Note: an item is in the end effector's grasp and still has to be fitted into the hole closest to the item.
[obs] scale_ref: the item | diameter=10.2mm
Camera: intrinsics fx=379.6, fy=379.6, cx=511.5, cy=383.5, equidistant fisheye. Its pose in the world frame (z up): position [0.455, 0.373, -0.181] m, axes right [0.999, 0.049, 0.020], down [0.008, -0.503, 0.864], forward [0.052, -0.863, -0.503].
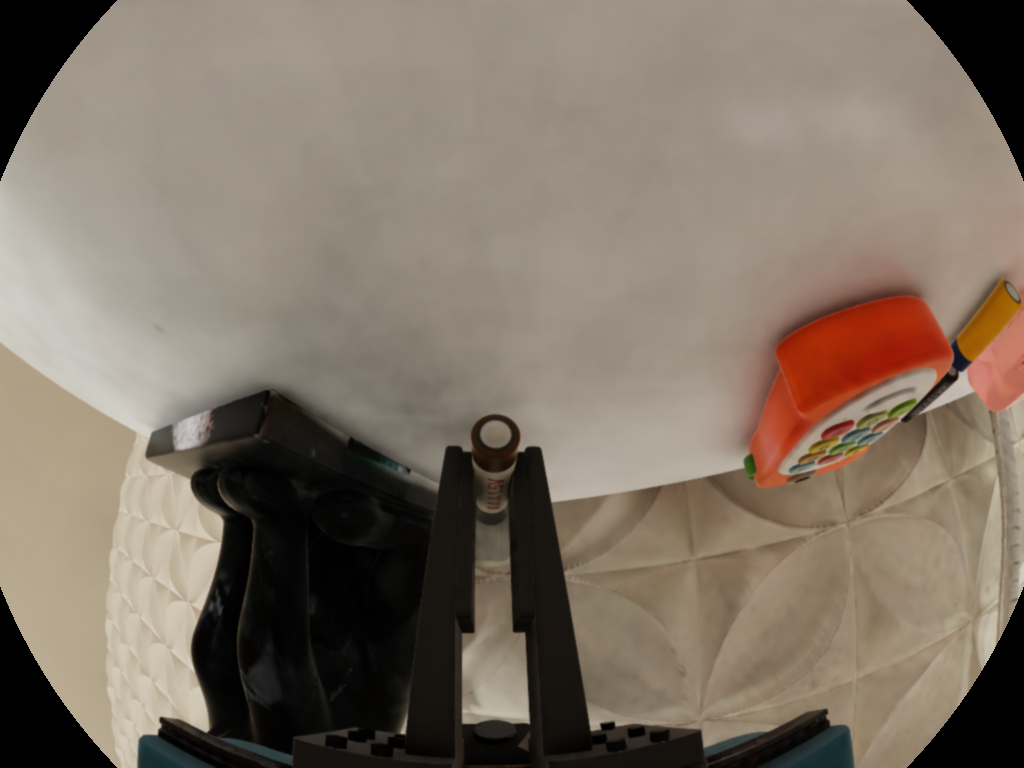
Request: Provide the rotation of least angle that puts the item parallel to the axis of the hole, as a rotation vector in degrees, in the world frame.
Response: [4, 0, 1]

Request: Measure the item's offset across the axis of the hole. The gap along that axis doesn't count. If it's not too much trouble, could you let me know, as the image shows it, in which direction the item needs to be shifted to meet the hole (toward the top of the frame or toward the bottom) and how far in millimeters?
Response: Toward the bottom of the frame, 1.7 mm

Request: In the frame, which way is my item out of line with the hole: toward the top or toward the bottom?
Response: top

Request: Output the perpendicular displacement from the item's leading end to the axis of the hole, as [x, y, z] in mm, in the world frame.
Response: [-0.3, 0.0, 1.7]

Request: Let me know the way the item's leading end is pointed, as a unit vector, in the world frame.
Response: [-0.02, -1.00, 0.08]

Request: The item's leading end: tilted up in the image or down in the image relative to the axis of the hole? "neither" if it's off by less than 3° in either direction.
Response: Down

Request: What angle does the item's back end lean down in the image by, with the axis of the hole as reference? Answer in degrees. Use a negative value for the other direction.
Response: -4

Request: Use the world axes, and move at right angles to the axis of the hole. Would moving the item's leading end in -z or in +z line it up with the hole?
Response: +z

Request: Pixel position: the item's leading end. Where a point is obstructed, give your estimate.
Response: (491, 497)

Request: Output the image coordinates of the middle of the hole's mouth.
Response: (490, 508)

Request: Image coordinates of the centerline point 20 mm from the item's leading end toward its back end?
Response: (493, 474)

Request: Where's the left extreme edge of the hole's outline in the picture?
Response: (473, 507)

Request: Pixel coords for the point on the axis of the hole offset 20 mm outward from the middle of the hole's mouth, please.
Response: (490, 493)

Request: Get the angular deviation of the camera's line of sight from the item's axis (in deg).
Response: 18

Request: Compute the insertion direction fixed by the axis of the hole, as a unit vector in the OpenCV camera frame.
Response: [-0.05, 0.50, 0.86]

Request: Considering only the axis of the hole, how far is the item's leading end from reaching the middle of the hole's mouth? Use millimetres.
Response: Can't tell exactly when looking along the axis: probably 3 to 17 mm. A side view would settle it.

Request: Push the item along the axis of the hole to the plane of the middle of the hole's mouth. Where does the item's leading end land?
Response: (491, 503)
